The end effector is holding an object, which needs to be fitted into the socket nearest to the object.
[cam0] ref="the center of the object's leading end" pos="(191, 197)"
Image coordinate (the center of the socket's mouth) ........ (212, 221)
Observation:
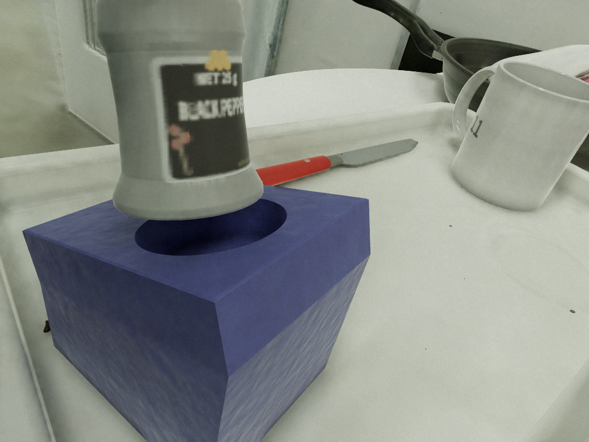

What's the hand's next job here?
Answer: Swing the object's rear end 4 degrees to the left, pivoting on its leading end. Move the object 5.1 mm to the right and 5.6 mm away from the viewer. Then push it straight in.

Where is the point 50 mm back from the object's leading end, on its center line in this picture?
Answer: (172, 16)

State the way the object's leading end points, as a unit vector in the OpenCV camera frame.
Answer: [0.02, 0.94, 0.34]

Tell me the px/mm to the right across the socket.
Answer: 3.1

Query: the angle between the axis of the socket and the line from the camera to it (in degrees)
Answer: 70 degrees

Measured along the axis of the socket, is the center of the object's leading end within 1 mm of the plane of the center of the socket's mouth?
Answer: No

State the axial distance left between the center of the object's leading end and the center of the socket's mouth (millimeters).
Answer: 11.1 mm

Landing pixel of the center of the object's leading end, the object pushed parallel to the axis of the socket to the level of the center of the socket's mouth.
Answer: (197, 230)
